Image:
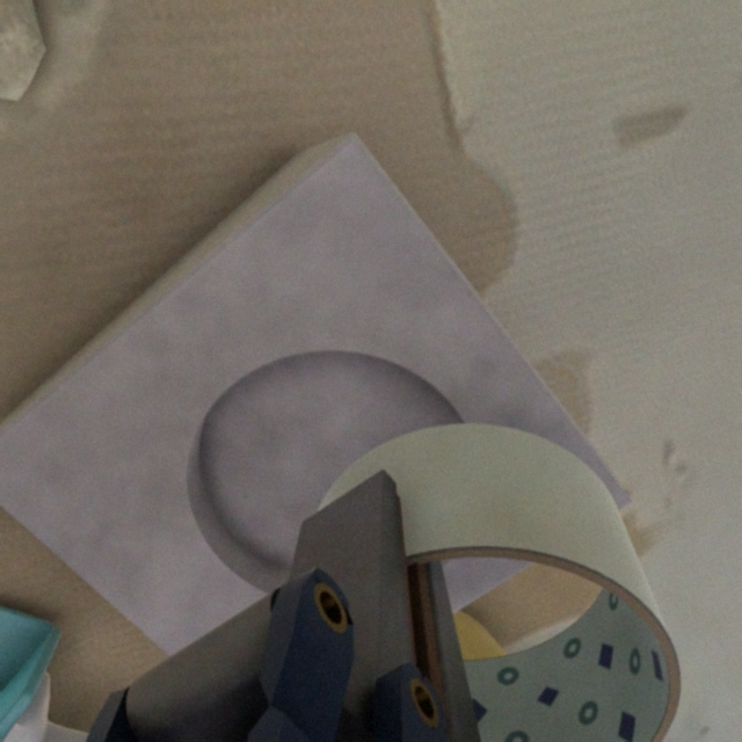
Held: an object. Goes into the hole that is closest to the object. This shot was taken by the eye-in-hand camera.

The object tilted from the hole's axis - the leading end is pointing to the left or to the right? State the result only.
right
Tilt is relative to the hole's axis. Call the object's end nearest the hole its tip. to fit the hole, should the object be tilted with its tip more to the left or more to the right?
left
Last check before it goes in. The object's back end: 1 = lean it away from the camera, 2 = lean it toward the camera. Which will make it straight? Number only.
2
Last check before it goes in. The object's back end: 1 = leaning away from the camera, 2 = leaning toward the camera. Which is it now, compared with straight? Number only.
1
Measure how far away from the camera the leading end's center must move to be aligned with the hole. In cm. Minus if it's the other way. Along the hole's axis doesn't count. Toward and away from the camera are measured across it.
-0.6
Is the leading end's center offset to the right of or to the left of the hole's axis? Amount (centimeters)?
3.5 cm right
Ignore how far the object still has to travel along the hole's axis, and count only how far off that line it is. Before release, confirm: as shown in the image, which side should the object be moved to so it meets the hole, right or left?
Left
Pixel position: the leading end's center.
(464, 555)
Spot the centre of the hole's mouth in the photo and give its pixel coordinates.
(333, 488)
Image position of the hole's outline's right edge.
(480, 482)
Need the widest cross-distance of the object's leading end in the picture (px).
312
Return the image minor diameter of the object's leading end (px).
242
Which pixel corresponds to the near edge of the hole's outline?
(322, 349)
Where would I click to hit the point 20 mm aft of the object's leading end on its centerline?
(469, 612)
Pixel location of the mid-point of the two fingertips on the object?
(367, 533)
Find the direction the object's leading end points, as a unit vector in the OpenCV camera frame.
[0.06, -0.44, 0.89]
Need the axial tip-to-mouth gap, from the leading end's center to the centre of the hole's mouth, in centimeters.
2.7
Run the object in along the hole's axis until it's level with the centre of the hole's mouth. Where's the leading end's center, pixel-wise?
(454, 501)
